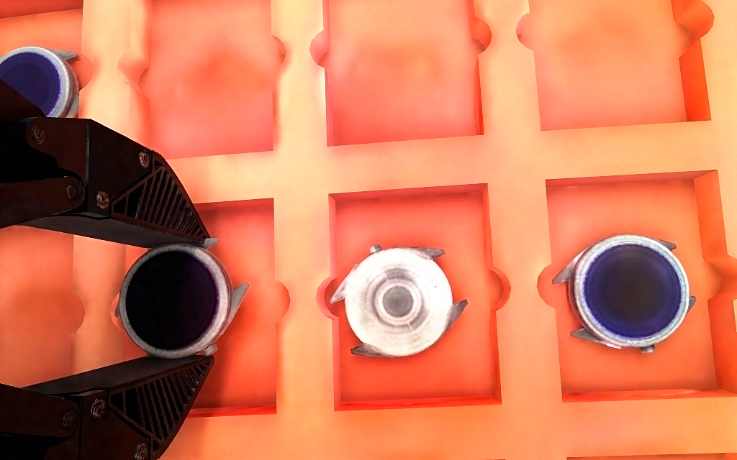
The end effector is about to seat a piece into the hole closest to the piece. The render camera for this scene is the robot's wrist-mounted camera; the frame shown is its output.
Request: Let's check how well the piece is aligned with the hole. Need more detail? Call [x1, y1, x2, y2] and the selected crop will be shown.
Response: [0, 0, 460, 460]
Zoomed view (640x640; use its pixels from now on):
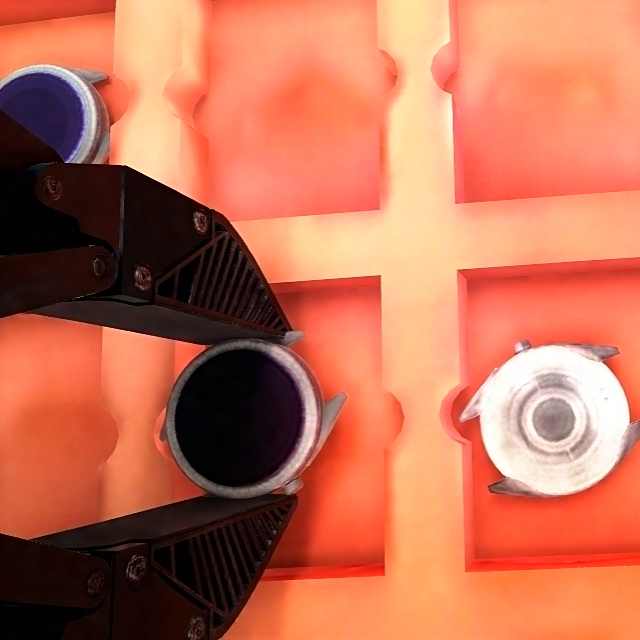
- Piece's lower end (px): (256, 416)
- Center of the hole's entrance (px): (277, 428)
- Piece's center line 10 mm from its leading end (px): (239, 417)
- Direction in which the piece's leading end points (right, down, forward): [0.09, 0.13, 0.99]
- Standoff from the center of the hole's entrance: 1.6 mm
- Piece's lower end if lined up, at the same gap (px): (274, 428)
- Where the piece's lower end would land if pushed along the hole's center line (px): (259, 416)
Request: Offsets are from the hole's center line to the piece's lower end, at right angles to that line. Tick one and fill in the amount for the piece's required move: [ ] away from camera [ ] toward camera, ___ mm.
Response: Toward camera, 5.1 mm
